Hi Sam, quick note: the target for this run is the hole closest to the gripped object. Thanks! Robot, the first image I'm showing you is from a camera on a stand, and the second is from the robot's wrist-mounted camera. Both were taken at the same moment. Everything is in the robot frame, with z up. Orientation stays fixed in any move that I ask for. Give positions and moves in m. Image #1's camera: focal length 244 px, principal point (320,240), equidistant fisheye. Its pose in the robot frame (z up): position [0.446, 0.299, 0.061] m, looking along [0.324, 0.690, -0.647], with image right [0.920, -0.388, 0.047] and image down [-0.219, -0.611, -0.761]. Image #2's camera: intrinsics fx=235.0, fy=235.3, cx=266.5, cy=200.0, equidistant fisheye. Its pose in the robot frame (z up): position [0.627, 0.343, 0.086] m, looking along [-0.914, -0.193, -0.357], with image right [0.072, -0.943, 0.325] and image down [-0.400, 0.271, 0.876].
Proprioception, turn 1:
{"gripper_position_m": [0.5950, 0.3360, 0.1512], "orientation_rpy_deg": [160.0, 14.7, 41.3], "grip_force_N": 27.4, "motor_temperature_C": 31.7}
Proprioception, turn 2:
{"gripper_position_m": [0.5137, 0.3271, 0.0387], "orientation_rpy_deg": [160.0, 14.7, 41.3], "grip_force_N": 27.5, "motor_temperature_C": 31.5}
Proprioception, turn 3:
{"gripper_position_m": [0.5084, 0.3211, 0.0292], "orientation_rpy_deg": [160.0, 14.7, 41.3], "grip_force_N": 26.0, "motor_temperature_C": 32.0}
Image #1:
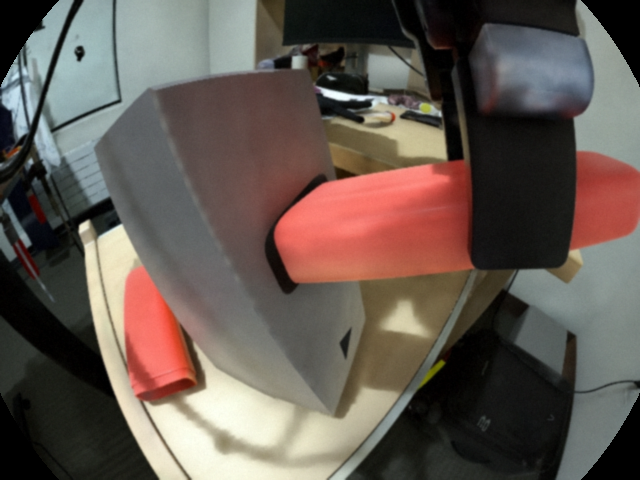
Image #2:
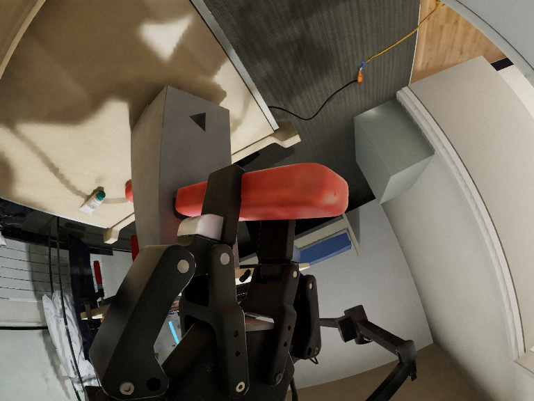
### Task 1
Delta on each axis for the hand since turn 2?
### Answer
[-0.0053, -0.0060, -0.0095]
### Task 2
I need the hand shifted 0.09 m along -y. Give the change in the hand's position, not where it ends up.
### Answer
[0.0000, -0.0900, 0.0000]
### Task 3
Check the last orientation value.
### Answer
[160.0, 14.7, 41.3]
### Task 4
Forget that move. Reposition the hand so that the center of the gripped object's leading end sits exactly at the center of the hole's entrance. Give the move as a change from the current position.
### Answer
[-0.0014, 0.0012, -0.0008]
